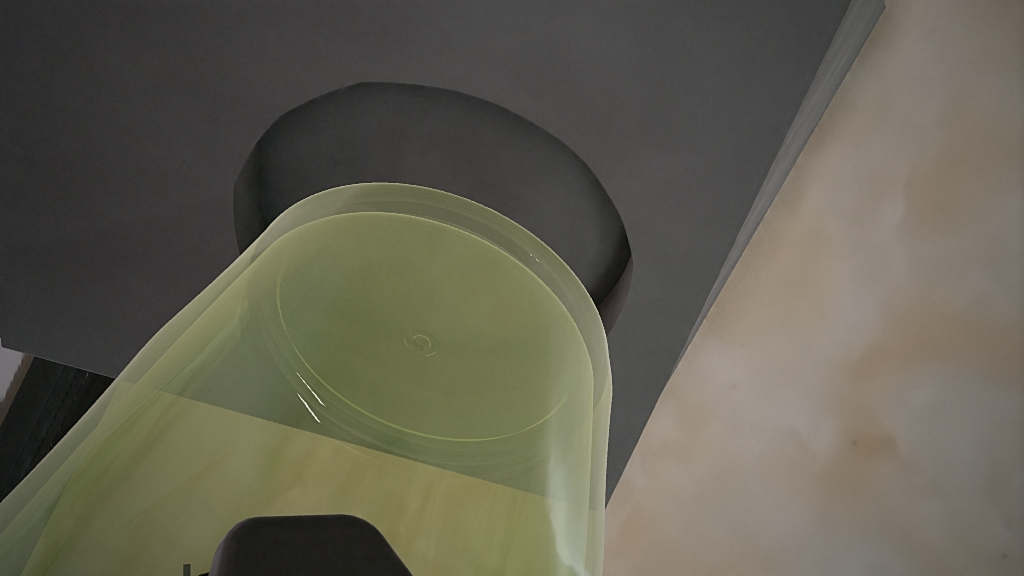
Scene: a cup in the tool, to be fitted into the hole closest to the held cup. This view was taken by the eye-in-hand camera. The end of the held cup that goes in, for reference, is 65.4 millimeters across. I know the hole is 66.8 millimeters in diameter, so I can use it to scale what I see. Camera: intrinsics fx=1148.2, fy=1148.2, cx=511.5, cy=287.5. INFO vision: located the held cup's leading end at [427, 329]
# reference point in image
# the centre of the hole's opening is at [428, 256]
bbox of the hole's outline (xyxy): [234, 81, 630, 396]
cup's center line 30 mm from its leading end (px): [368, 465]
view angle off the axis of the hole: 43 degrees
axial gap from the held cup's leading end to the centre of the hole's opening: 6.8 mm
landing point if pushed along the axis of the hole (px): [436, 302]

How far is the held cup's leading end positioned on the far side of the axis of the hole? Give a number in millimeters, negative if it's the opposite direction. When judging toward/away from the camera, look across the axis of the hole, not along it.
9.5

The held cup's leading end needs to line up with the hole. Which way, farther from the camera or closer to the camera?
closer

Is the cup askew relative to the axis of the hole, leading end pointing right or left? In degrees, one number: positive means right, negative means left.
4

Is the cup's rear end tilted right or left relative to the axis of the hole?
left

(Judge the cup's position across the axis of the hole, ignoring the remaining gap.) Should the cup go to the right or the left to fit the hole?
It should go to the left.

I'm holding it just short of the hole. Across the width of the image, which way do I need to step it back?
To the left.
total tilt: 4 degrees
